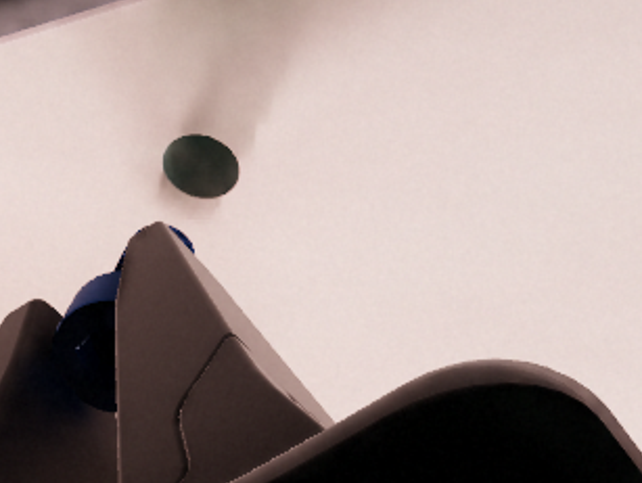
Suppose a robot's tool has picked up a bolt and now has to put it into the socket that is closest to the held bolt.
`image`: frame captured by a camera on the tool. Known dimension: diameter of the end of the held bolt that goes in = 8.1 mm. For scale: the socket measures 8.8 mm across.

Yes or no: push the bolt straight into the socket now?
No. Tilt the bolt's rear end 19° further from the camera, pivoting on its leading end. Shift the bolt 0.7 mm to the right and 9.8 mm nearer to the camera. Then guide it straight in.
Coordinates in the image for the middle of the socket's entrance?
(200, 167)
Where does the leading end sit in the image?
(161, 254)
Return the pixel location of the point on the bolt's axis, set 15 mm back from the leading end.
(138, 304)
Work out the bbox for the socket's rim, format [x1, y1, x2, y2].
[163, 135, 238, 197]
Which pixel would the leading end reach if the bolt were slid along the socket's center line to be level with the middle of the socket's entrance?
(172, 224)
